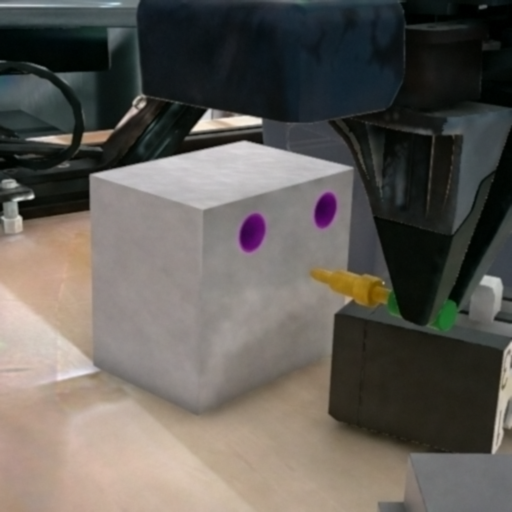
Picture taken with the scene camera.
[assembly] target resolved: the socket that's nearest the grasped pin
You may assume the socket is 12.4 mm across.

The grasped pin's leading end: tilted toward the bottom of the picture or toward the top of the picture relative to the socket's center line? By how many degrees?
Down, 1°

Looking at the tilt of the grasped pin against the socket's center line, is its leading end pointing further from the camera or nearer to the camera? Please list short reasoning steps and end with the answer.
If it were straight, the grasped pin would be seen about 54° from end-on
It's seen about 49° from end-on
Its back end leans 54 - 49 = 5° nearer to the camera, so its leading end points further from the camera
=> Further

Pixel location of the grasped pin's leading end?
(311, 272)

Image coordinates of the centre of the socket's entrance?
(252, 233)

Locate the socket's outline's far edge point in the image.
(263, 236)

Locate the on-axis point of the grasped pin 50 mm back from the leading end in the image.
(432, 310)

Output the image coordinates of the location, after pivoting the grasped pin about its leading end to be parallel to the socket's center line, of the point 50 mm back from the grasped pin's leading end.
(439, 314)
